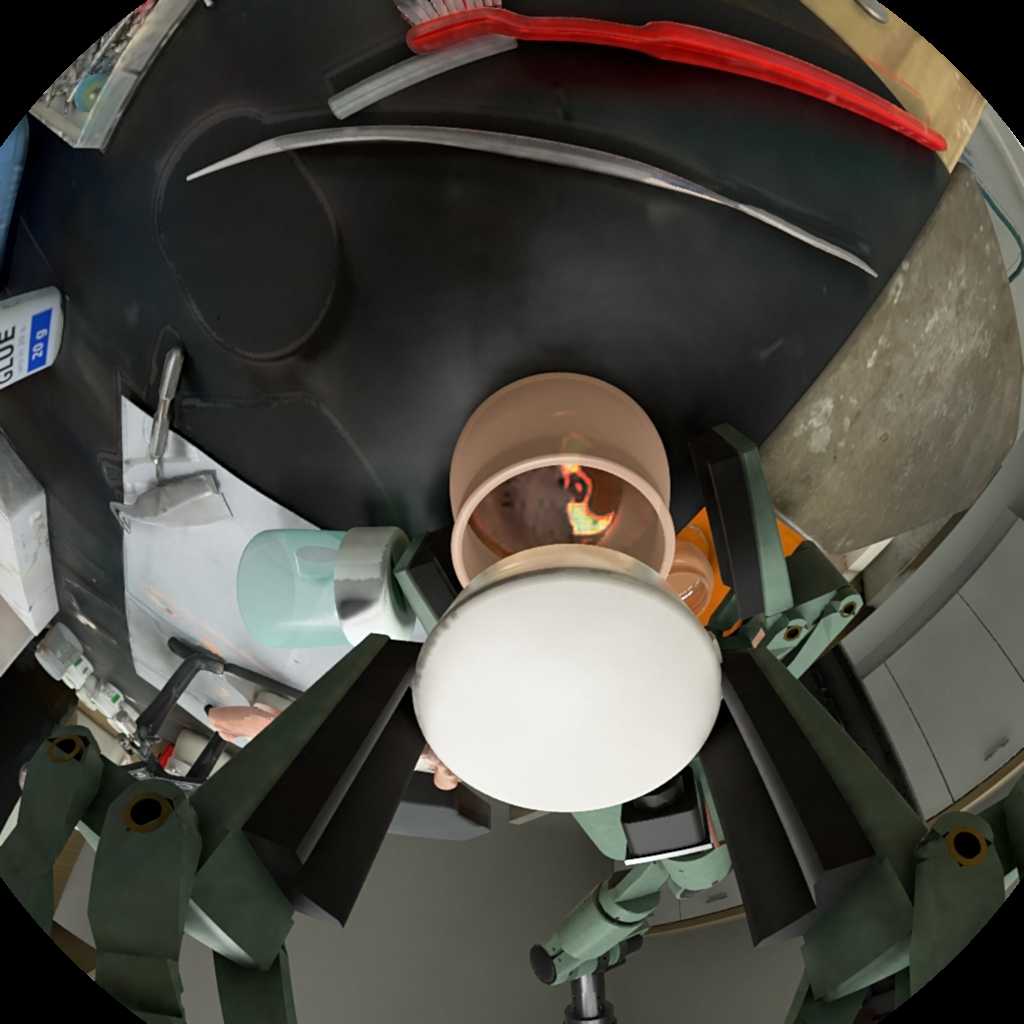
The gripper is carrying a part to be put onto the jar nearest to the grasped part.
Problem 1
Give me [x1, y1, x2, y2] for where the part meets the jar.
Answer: [320, 220, 850, 750]
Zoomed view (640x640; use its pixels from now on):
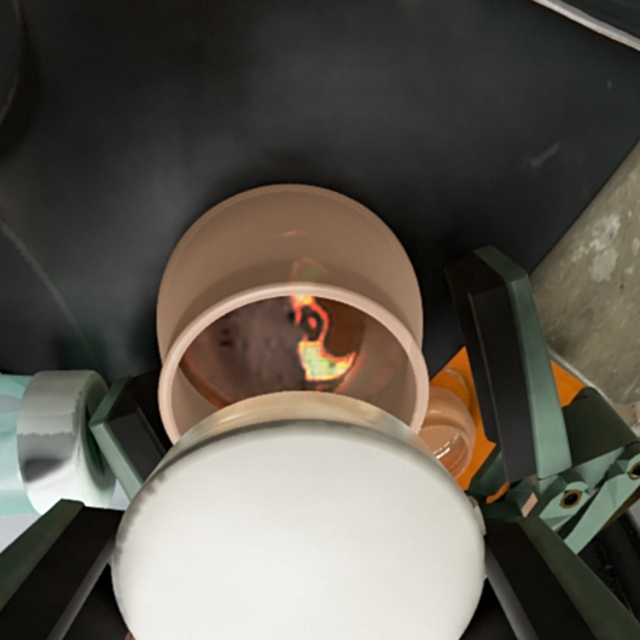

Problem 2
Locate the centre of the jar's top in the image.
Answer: (294, 410)

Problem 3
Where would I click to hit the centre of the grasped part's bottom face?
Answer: (298, 540)

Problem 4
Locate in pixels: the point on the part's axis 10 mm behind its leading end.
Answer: (298, 573)

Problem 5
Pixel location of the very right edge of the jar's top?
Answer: (430, 402)

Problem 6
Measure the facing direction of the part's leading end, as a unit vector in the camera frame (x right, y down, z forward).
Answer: [0.11, -0.22, 0.97]

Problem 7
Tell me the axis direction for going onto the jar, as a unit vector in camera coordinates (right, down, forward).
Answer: [0.07, -0.51, 0.86]

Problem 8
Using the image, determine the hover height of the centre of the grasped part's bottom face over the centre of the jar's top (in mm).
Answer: 16

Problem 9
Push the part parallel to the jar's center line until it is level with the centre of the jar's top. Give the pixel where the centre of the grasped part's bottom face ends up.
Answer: (296, 479)

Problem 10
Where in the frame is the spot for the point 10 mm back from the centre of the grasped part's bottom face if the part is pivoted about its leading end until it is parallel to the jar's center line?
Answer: (299, 585)

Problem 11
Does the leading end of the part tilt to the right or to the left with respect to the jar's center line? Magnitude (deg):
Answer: 1° right

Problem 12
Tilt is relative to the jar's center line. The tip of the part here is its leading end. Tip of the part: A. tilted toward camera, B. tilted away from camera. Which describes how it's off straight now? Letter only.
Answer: B

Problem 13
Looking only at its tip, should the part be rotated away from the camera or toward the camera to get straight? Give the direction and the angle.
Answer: Toward the camera, 18°

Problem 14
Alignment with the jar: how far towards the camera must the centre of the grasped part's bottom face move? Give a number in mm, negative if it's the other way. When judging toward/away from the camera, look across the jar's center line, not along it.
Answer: 17

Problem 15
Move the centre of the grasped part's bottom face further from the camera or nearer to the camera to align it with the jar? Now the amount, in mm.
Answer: 17 mm nearer
